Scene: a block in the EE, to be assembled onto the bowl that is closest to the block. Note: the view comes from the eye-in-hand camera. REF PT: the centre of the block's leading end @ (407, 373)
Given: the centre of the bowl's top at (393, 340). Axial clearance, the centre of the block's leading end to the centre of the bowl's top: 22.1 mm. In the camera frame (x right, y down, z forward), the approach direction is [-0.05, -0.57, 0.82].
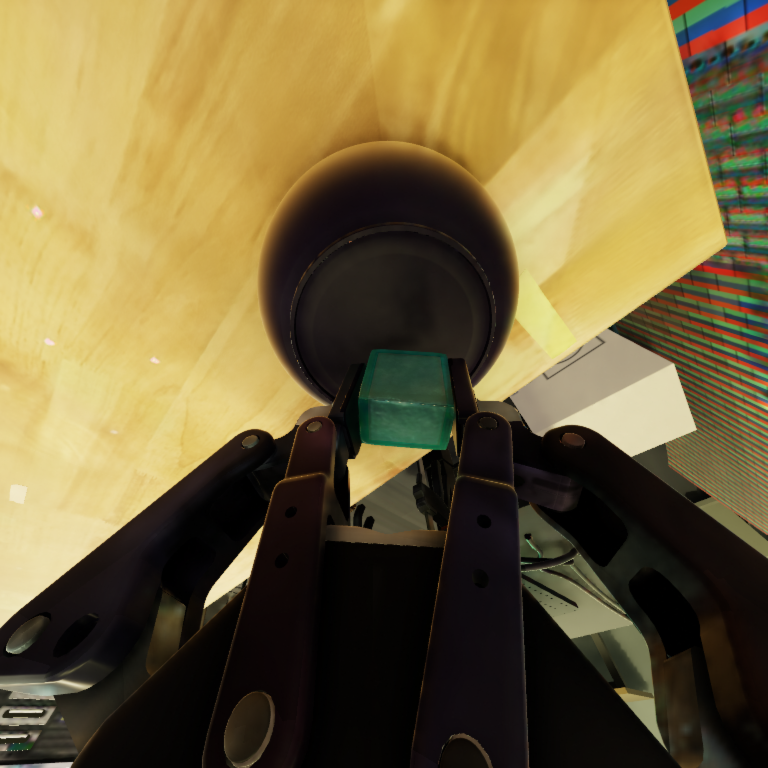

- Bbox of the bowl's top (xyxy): [295, 230, 490, 413]
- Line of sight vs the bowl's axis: 26°
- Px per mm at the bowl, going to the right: 1.9
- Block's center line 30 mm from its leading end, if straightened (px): (417, 417)
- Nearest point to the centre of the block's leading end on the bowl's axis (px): (397, 362)
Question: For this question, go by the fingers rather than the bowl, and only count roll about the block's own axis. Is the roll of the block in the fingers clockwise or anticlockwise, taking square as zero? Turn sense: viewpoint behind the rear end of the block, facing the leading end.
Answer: Clockwise
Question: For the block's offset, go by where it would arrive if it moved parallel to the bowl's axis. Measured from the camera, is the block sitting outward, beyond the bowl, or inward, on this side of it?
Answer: Outward
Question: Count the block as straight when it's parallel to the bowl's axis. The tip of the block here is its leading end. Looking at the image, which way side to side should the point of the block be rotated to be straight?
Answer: Left
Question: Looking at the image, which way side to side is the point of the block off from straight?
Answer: Right
